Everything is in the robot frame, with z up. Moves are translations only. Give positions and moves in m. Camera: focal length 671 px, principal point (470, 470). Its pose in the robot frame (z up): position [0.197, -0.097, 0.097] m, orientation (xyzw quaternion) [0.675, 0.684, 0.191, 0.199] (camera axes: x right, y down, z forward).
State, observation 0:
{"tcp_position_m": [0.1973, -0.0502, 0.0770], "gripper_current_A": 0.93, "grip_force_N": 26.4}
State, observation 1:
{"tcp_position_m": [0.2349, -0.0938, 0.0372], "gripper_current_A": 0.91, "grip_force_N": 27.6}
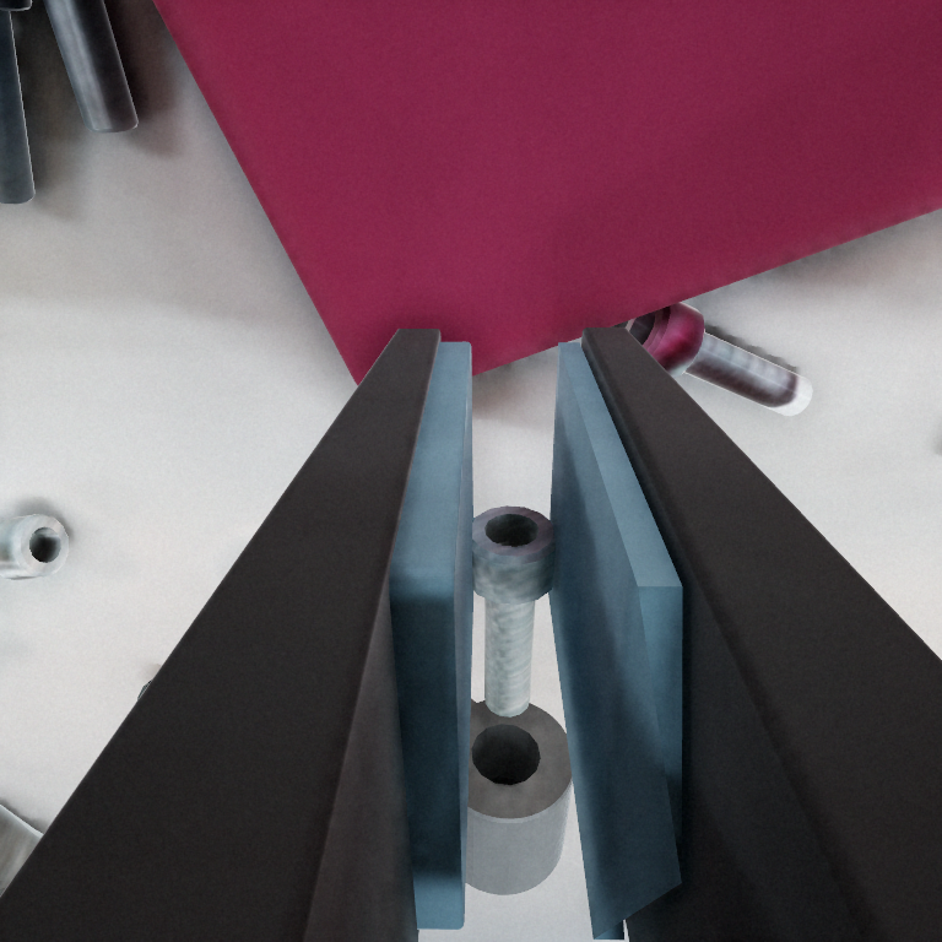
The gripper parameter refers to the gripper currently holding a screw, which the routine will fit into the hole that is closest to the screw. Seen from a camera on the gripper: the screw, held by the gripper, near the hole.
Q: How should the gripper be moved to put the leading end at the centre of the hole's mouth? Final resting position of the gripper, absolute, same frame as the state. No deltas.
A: [0.2382, -0.0940, 0.0421]
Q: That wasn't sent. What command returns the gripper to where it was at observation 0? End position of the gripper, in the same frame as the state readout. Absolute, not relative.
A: [0.1973, -0.0502, 0.0770]
